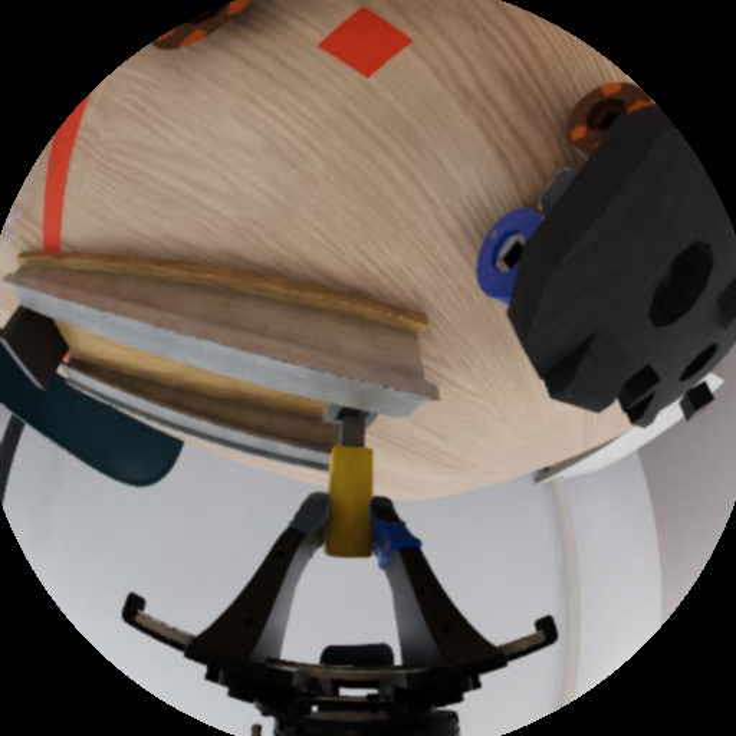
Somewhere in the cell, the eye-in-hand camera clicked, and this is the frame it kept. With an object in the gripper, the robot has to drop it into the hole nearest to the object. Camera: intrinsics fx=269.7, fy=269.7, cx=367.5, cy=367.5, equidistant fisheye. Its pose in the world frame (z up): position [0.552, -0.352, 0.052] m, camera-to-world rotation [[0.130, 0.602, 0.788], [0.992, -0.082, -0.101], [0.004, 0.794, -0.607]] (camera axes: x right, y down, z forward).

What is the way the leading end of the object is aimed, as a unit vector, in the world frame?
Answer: [0.01, 0.02, -1.00]

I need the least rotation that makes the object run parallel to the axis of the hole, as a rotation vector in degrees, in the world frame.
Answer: [-1, 0, 0]

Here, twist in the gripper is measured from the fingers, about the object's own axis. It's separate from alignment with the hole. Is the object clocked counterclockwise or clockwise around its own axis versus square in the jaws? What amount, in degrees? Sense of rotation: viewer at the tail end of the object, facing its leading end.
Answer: Hard to tell from this view: probably between 28 degrees clockwise and 3 degrees counterclockwise. I'd look again from closer, or from another side.

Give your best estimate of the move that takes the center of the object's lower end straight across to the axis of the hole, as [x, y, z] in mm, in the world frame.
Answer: [-0.4, -0.3, 0.0]

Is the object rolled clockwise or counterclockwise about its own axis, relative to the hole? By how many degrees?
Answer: Can't tell exactly from this view: probably between 1 degree clockwise and 30 degrees counterclockwise. I'd look again from closer, or from another side.

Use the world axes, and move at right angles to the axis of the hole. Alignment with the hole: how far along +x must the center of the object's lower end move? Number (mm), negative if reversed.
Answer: 0
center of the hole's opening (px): (351, 415)
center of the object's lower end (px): (352, 420)
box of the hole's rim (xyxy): [335, 406, 369, 422]
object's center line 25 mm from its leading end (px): (350, 464)
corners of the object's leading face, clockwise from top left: (344, 415), (364, 417), (360, 425), (341, 423)
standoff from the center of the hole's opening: 3 mm
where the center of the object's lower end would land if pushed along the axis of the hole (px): (352, 415)
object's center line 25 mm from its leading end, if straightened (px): (351, 464)
